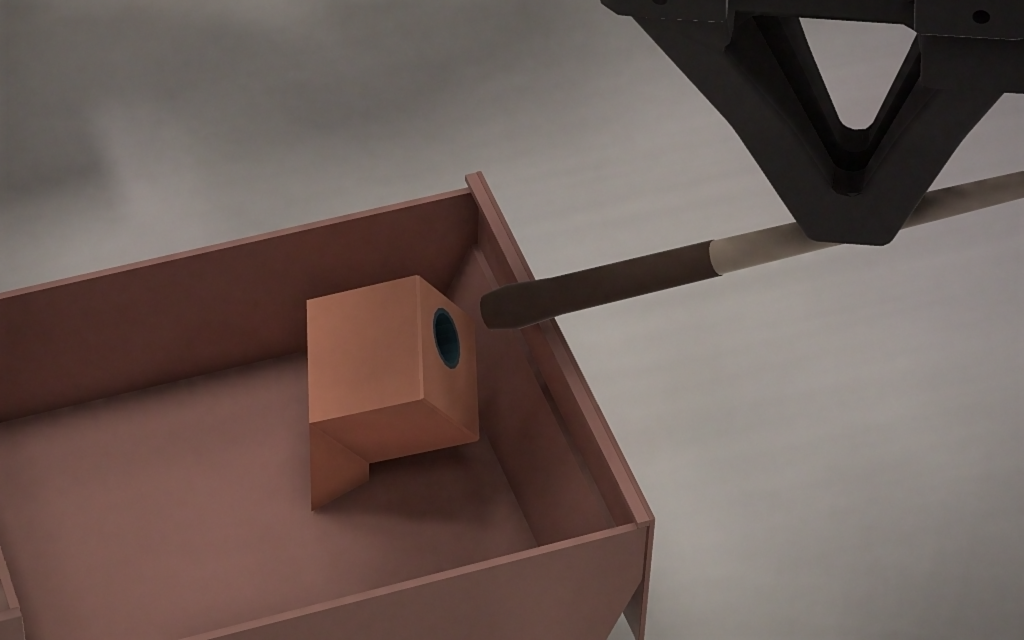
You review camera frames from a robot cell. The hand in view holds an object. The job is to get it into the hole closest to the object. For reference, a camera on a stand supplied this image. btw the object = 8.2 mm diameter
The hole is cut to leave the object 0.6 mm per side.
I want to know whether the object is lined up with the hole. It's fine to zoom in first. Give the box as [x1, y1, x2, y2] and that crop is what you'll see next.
[410, 160, 720, 470]
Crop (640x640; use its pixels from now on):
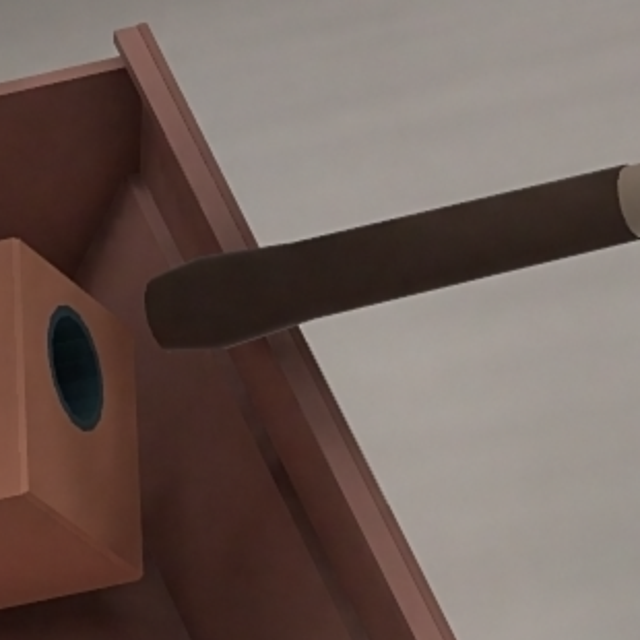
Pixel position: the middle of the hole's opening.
(75, 368)
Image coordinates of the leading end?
(163, 314)
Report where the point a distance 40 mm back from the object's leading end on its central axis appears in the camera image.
(574, 215)
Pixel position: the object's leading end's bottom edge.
(172, 354)
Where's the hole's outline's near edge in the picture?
(55, 372)
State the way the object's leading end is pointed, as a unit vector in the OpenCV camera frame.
[-0.88, 0.21, 0.43]
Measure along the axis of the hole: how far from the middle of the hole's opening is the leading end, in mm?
9.5 mm
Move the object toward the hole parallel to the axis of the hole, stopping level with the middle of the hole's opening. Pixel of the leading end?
(65, 336)
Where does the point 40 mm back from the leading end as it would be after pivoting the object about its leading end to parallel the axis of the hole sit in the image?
(588, 219)
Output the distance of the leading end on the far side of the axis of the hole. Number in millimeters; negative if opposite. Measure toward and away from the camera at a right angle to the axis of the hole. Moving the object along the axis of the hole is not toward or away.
-0.7
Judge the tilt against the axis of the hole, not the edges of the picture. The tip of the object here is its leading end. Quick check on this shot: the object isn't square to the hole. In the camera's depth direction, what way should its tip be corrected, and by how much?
Toward the camera, 4°
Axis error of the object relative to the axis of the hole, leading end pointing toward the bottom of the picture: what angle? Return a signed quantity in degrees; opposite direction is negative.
1
